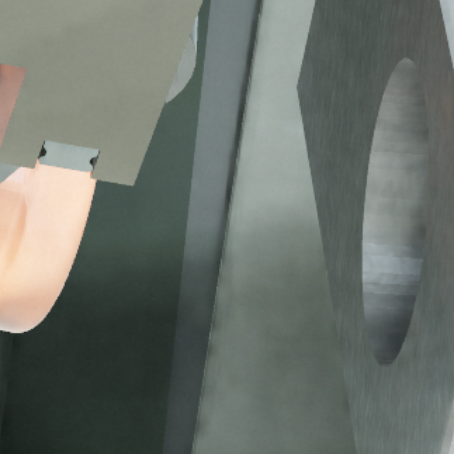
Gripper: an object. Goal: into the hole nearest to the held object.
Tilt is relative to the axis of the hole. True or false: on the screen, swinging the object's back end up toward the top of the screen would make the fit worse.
True
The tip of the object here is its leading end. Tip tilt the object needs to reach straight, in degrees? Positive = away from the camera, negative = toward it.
-5°
